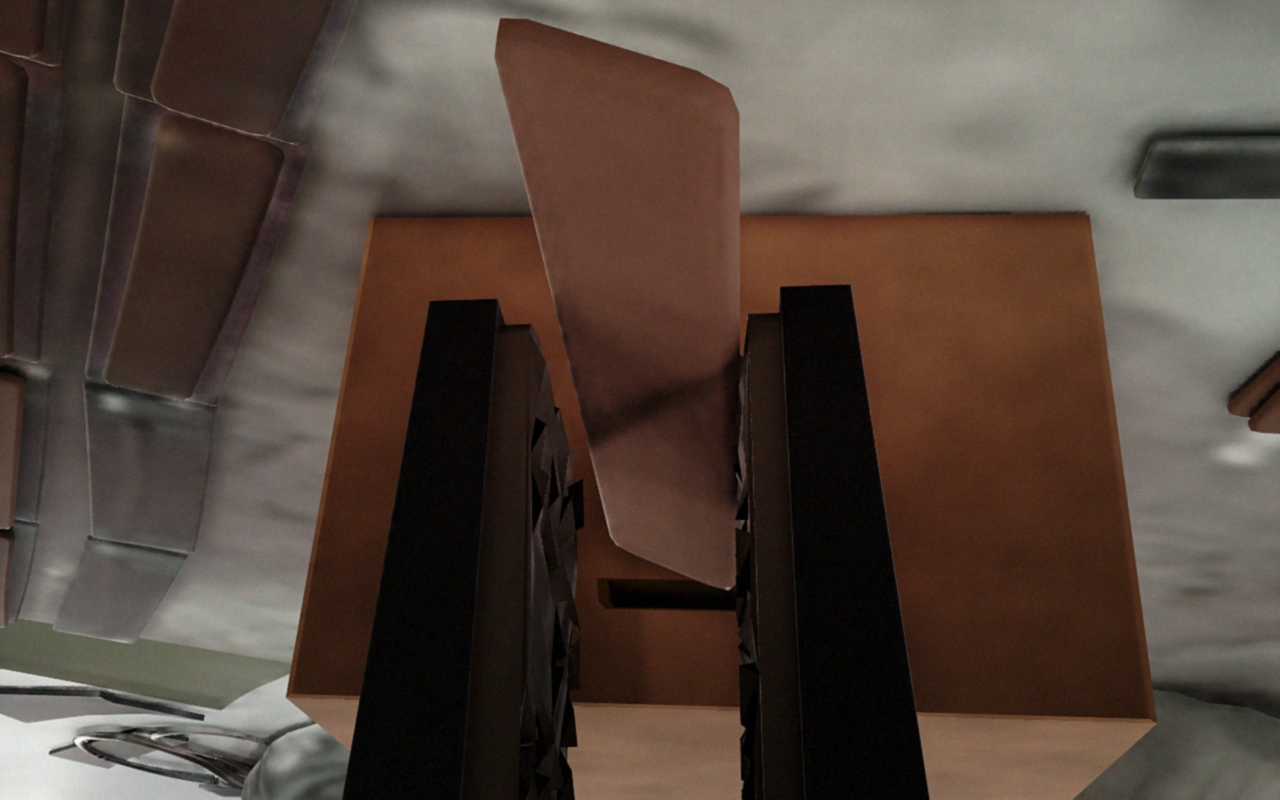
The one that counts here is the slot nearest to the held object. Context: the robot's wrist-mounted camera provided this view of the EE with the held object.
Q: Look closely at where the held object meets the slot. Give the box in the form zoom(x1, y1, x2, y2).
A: zoom(470, 250, 830, 610)
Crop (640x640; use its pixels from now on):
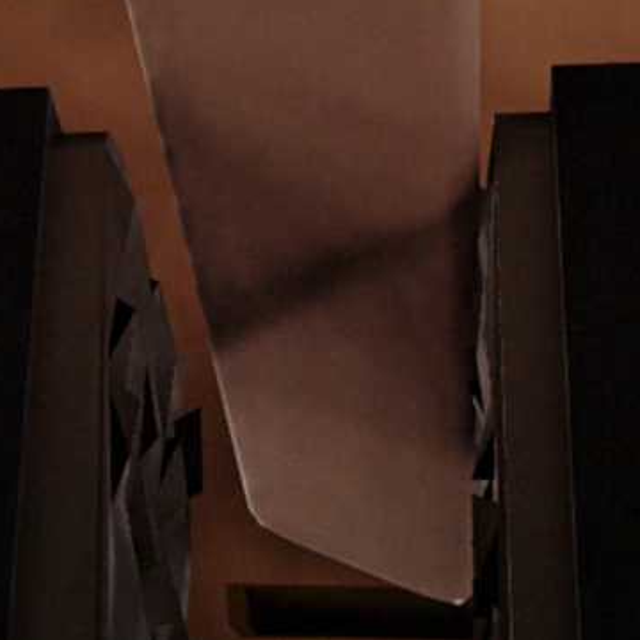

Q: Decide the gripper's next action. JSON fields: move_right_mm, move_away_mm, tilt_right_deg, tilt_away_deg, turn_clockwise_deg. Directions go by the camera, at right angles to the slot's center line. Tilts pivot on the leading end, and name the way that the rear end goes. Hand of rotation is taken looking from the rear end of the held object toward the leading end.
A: {"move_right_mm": 0.1, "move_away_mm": 0.5, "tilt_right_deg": 0, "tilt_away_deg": 0, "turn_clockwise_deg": -22}

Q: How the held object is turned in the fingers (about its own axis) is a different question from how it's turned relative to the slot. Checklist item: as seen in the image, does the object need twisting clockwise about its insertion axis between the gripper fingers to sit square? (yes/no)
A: No

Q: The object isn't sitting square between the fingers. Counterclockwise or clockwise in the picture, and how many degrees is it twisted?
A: Clockwise, 24°
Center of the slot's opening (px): (371, 613)
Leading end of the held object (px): (361, 564)
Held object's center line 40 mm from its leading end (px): (308, 162)
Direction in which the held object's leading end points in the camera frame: [0.07, 0.46, 0.88]
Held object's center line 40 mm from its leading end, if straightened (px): (298, 161)
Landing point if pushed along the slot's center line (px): (371, 622)
